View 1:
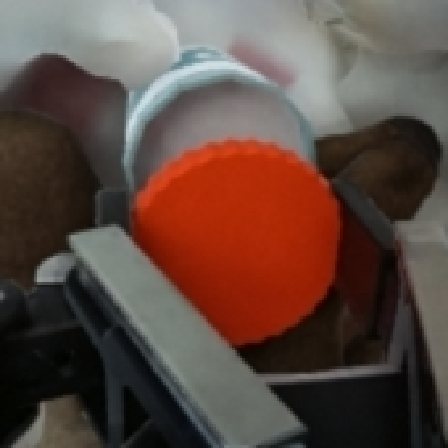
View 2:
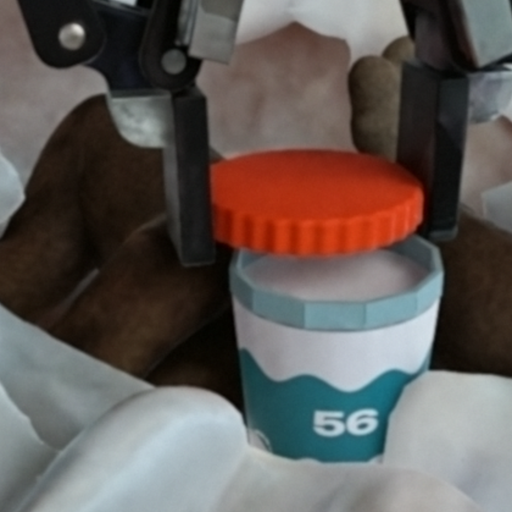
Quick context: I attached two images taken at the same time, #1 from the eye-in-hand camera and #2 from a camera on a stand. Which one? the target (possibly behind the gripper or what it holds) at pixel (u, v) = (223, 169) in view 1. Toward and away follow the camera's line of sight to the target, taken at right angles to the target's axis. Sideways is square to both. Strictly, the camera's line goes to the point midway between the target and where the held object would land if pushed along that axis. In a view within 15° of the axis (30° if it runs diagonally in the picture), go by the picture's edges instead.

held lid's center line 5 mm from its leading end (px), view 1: (236, 250)
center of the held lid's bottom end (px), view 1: (232, 240)
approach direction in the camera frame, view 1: [-0.03, -0.42, 0.91]
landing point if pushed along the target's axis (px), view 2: (305, 230)
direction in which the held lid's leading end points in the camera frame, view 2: [0.02, 0.90, 0.43]
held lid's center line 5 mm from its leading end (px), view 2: (306, 192)
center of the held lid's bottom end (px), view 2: (306, 213)

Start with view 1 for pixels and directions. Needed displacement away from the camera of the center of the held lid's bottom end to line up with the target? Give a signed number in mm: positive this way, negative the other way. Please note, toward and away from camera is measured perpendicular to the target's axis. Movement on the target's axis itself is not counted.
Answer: -15.7

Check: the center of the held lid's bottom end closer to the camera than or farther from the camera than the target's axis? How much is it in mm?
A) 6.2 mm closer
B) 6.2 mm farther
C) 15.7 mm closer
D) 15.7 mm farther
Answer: D
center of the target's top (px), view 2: (335, 257)

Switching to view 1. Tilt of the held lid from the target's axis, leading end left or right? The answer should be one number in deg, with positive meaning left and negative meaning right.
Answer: -0.9

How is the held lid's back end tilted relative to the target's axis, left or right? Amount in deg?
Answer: left, 0.9°
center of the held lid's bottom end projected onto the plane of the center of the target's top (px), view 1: (229, 232)

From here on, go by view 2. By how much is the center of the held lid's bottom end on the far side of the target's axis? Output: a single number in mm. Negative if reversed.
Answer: 15.1
